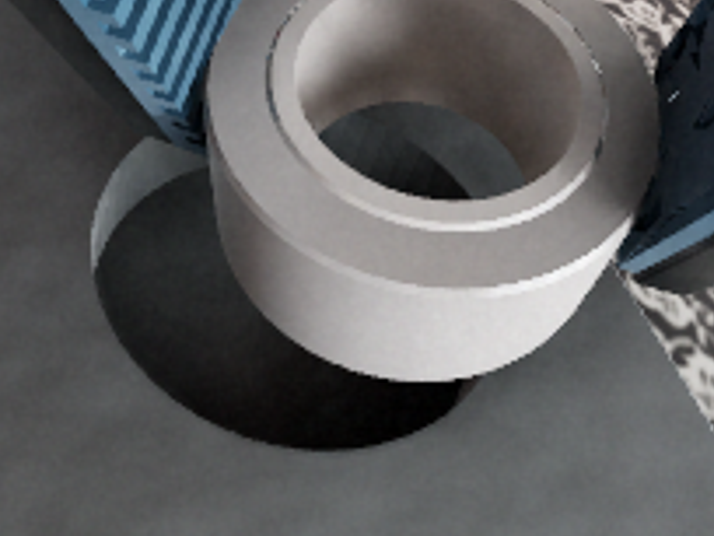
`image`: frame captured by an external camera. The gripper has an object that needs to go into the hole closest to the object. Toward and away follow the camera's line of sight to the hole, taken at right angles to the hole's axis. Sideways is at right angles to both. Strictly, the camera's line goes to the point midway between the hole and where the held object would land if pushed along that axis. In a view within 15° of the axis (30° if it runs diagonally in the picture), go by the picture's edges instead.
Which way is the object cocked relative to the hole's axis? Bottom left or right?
Right

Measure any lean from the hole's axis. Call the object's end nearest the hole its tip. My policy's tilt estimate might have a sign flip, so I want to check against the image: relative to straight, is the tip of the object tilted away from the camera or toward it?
The tip is tilted away from the camera.

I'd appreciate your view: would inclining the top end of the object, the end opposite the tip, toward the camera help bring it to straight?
No
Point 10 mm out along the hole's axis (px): (330, 189)
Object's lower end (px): (413, 196)
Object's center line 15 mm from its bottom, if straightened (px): (463, 91)
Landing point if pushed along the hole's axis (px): (394, 235)

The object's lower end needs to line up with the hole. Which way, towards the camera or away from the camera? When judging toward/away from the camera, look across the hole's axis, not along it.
Towards

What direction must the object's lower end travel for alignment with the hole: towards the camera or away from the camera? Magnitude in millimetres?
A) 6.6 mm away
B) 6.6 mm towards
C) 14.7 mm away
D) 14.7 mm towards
B
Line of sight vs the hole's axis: 37°
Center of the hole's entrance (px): (307, 250)

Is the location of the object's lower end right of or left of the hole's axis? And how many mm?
Right, 7.6 mm

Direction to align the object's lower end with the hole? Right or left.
Left
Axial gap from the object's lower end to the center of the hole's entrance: 6.6 mm
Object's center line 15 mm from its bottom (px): (435, 104)
